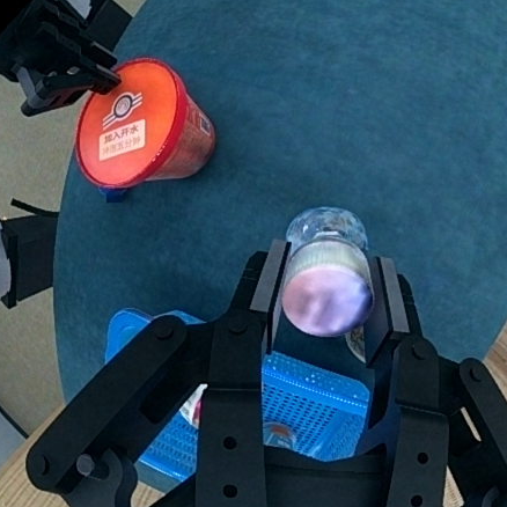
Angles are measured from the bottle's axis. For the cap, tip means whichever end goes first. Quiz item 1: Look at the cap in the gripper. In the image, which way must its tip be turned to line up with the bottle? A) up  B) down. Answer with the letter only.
B
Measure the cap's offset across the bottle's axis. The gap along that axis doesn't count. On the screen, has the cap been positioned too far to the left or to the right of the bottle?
It has been positioned too far to the left.
